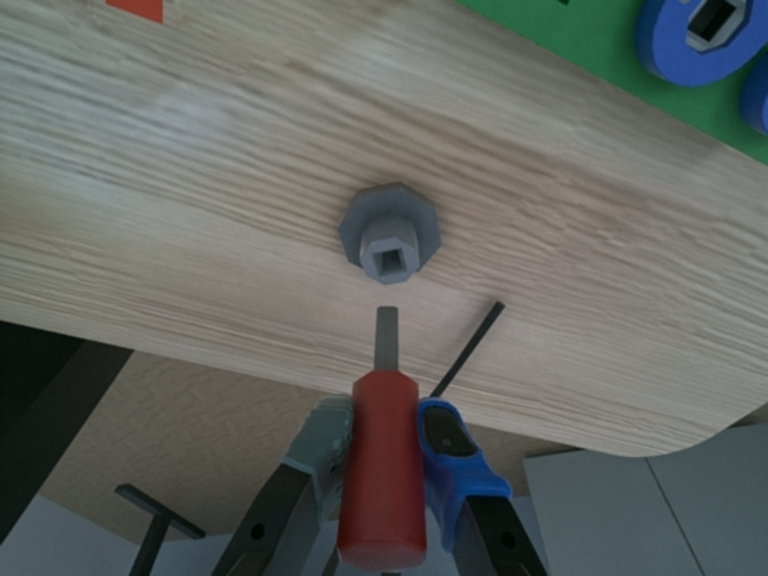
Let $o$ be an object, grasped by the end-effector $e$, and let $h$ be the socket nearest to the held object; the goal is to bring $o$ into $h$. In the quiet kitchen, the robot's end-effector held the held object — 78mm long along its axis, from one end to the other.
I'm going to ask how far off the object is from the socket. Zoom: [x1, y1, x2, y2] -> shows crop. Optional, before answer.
[290, 230, 480, 420]
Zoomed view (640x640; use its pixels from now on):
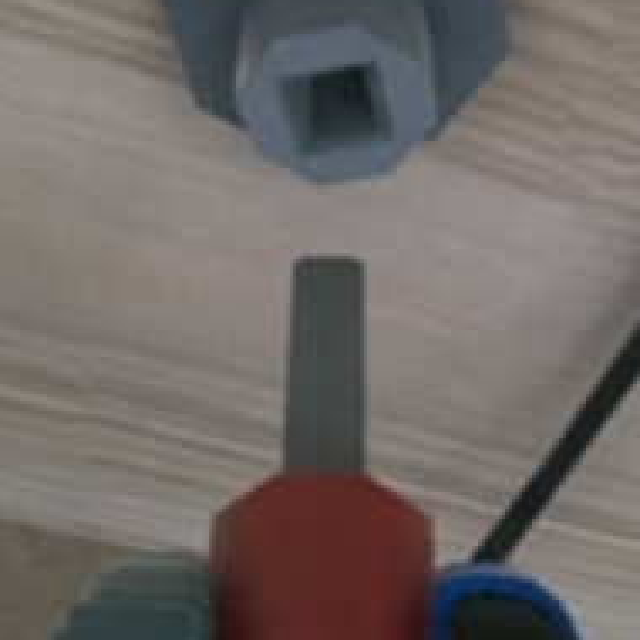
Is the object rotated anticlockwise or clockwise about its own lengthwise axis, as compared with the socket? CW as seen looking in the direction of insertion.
Clockwise
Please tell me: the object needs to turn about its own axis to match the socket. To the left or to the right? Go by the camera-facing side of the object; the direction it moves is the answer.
Left
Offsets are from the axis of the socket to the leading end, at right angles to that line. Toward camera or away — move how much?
2.1 mm away from the camera.
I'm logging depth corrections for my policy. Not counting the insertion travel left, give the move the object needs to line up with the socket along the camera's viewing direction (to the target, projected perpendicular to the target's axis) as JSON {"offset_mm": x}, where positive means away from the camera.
{"offset_mm": 2.1}
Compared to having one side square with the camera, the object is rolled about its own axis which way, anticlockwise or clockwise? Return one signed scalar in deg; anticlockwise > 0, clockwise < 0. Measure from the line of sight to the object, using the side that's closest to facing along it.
1.7
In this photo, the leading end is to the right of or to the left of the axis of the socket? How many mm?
0.4 mm left
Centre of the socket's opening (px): (335, 110)
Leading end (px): (329, 276)
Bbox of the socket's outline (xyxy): [278, 63, 391, 154]
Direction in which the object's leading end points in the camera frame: [0.02, -0.63, 0.78]
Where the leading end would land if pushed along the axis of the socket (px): (332, 96)
